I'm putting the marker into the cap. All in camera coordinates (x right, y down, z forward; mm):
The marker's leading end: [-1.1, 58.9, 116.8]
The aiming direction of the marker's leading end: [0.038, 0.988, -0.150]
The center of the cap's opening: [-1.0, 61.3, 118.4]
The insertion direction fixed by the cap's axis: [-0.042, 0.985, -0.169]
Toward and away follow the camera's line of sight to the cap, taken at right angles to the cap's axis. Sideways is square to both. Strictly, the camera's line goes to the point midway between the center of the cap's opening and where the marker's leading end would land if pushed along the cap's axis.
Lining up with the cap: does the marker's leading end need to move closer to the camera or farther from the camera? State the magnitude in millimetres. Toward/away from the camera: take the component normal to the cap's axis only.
Farther, 2 mm
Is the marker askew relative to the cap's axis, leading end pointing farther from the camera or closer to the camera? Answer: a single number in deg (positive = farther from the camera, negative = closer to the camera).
1
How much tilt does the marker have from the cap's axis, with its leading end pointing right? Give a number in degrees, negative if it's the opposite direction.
5
